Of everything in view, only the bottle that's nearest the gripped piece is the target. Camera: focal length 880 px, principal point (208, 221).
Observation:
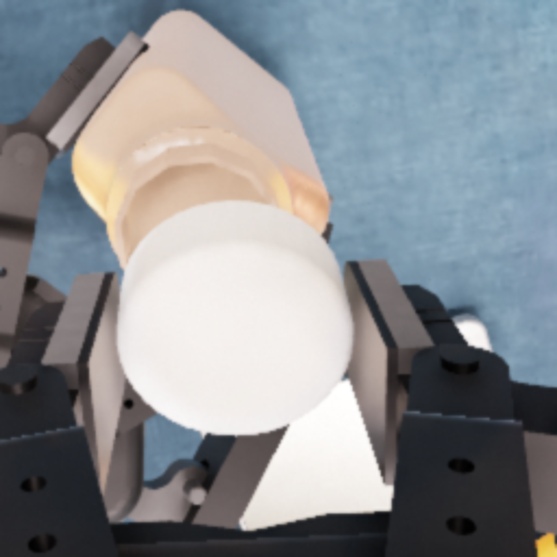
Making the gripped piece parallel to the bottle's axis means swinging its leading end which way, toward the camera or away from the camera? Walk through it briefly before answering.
If it were straight, the gripped piece would be seen about 24° from end-on
It's seen about 35° from end-on
Its back end leans 35 - 24 = 11° away from the camera, so its leading end points toward the camera
=> Away

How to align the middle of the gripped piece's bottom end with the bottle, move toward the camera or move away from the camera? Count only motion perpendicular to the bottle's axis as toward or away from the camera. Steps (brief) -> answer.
Leading end at (232, 297), bottle at (198, 236)
Gap along the axis ≈ 24.2 mm
Pushed straight on, it lands at (231, 249)
Its miss has a component of 12.4 px away from the camera
Scale that way ≈ 4.47 px/mm
Offset = 12.4 / 4.47 = 2.8 mm
=> Toward
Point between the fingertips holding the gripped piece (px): (233, 328)
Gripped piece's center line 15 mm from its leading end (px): (235, 347)
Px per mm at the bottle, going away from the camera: 4.5
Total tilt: 10 degrees
